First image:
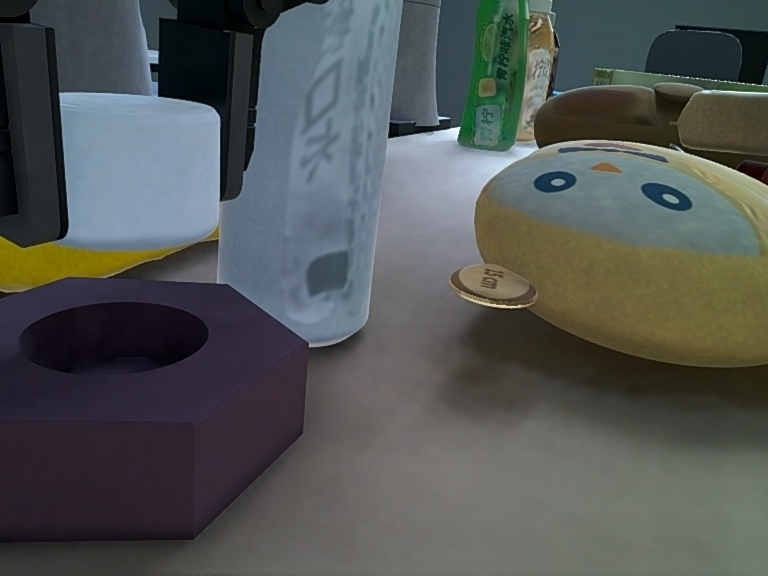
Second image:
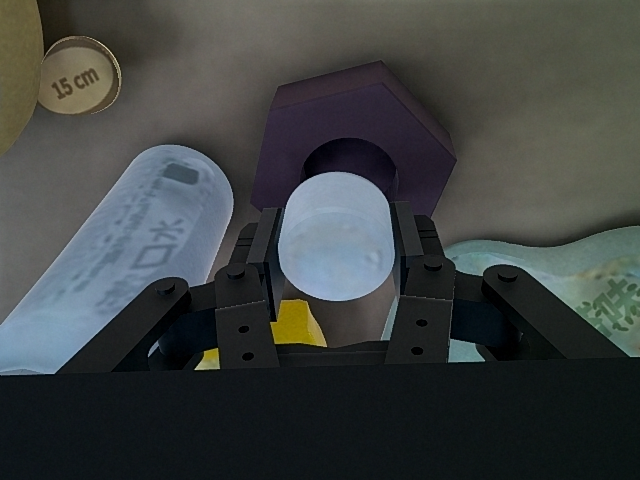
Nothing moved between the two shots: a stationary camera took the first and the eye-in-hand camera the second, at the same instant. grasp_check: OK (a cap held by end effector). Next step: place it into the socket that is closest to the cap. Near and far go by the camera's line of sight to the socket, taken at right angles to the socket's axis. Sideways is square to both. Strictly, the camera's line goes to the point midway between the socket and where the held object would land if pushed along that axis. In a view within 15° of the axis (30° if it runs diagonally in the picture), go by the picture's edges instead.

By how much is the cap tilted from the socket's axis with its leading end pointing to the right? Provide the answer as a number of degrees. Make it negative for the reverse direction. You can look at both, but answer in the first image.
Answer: 1
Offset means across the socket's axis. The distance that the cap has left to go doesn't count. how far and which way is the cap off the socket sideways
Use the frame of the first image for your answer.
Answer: 2.7 mm right
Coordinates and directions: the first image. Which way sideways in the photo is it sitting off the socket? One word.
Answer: right
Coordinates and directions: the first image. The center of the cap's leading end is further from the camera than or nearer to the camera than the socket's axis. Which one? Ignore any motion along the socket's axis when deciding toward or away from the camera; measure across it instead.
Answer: Further
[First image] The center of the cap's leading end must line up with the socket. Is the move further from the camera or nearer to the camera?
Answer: Nearer
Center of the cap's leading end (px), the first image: (127, 224)
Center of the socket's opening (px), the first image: (117, 334)
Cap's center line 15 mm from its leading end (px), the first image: (124, 153)
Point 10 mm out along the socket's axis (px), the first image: (116, 291)
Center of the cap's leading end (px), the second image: (337, 217)
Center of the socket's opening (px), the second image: (348, 183)
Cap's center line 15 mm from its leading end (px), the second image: (336, 241)
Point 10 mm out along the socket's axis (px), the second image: (348, 196)
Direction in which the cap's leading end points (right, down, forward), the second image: [0.06, -0.58, 0.81]
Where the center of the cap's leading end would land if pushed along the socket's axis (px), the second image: (340, 183)
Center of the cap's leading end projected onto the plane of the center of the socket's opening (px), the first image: (130, 330)
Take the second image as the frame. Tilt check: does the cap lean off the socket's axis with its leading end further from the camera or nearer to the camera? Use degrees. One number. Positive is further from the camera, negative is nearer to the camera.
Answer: 0
